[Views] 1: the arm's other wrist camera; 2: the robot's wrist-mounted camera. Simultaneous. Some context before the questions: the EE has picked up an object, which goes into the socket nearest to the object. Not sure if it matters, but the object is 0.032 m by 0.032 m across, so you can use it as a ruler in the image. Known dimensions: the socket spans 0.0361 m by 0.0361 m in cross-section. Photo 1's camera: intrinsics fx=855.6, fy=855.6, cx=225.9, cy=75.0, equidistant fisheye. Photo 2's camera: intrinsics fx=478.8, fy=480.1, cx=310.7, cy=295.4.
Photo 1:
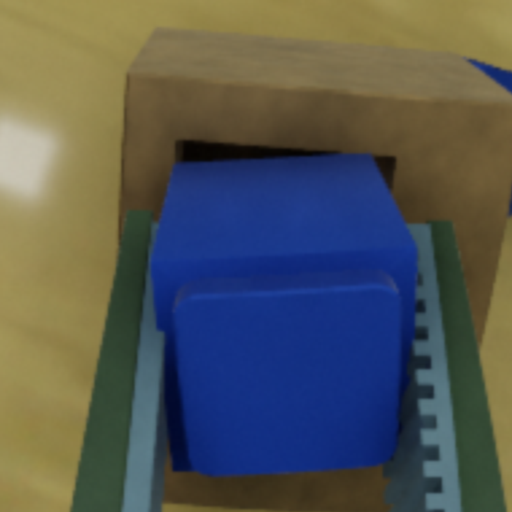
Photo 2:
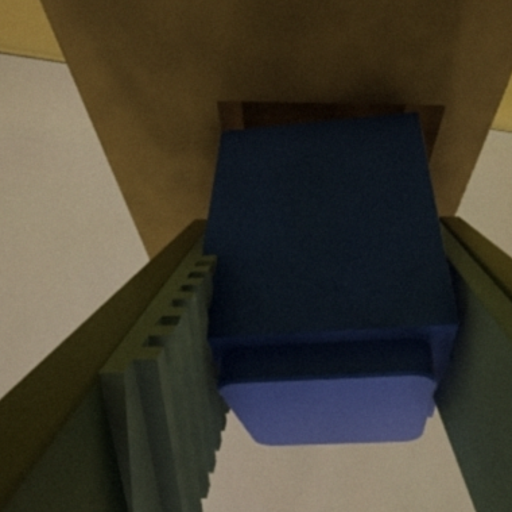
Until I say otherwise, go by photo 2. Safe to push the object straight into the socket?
Not yet. Twist the object 8° clockwise, as seen from its tail end. Then slide it straight in.

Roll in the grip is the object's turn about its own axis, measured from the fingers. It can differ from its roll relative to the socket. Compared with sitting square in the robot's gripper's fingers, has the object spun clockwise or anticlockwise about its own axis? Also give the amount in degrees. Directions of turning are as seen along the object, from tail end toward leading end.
6° anticlockwise

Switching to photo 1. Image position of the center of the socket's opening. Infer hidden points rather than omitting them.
(276, 250)

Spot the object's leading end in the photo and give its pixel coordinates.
(276, 248)

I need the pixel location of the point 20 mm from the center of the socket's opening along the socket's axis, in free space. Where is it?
(281, 304)

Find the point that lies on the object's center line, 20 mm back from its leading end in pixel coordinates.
(281, 303)

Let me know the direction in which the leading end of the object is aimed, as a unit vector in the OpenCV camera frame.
[0.01, -0.20, 0.98]

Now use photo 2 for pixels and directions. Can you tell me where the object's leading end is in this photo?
(326, 192)

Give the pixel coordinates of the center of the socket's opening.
(326, 187)

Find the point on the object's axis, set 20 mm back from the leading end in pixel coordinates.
(328, 279)

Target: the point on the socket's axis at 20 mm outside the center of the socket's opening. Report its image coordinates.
(328, 274)

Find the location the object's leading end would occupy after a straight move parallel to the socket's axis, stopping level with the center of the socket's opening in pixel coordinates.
(326, 190)

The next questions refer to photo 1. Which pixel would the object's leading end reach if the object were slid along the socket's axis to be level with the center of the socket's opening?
(276, 247)

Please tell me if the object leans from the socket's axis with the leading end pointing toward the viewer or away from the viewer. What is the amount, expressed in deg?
0°
